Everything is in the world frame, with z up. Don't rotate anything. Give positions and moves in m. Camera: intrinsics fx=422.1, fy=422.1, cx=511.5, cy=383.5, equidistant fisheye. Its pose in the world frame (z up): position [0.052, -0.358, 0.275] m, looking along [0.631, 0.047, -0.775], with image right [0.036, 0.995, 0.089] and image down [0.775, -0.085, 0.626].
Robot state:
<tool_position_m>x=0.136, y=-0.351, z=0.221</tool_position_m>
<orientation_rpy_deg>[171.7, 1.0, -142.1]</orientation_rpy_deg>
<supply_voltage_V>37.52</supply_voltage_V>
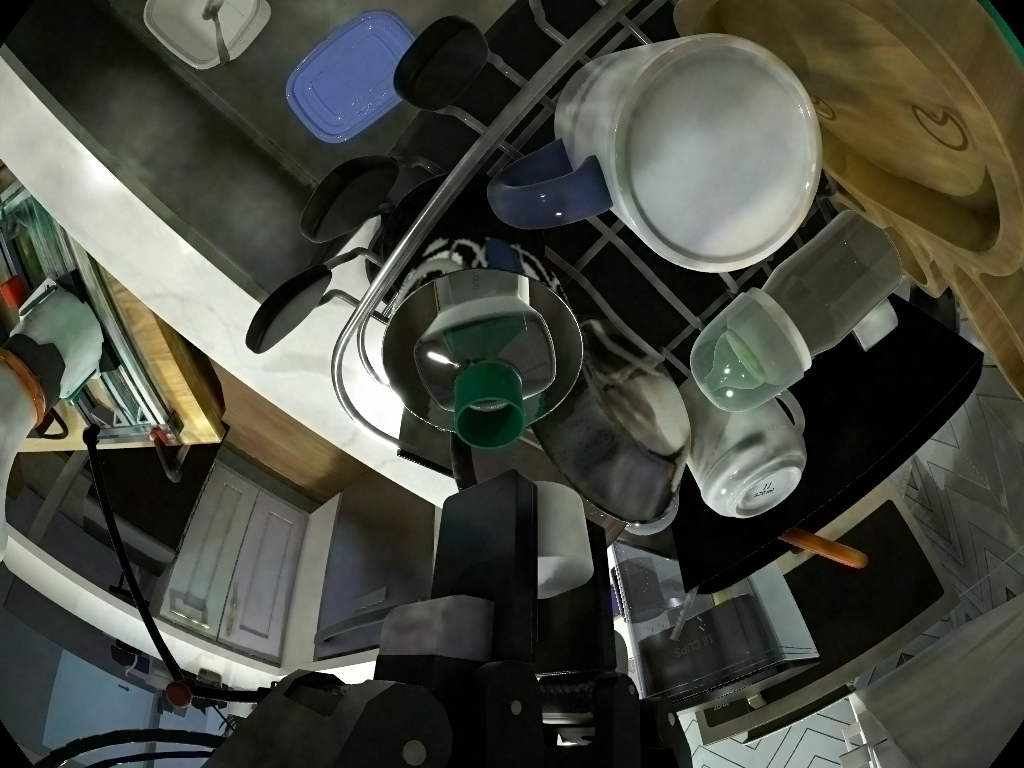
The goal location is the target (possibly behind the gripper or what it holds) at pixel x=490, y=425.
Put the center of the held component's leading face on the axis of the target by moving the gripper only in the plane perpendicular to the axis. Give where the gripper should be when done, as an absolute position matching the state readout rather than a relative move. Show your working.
Now at x=0.136, y=-0.351, z=0.221
Move by x=-0.001, y=-0.008, z=0.000
x: 0.136 - 0.001 = 0.135
y: -0.351 - 0.008 = -0.359
z: 0.221 + 0.000 = 0.221
Final answer: x=0.135, y=-0.359, z=0.221

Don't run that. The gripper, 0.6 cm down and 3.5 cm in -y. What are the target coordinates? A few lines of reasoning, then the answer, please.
Now at x=0.136, y=-0.351, z=0.221
Move by x=0.000, y=-0.035, z=-0.006
x: 0.136 + 0.000 = 0.136
y: -0.351 - 0.035 = -0.386
z: 0.221 - 0.006 = 0.215
Final answer: x=0.136, y=-0.386, z=0.215
